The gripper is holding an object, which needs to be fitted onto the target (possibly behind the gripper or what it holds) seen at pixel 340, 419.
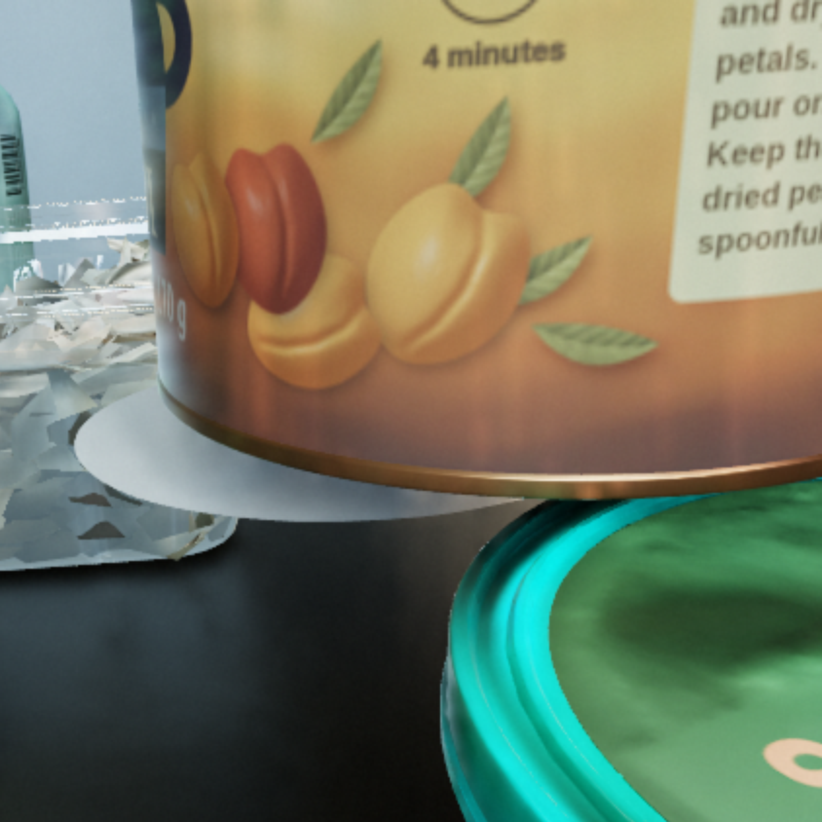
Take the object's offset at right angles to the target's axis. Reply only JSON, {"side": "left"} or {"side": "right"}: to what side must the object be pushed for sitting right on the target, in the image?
{"side": "left"}
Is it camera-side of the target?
Yes.
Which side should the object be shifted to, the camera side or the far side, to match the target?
The far side, 11.5 mm.
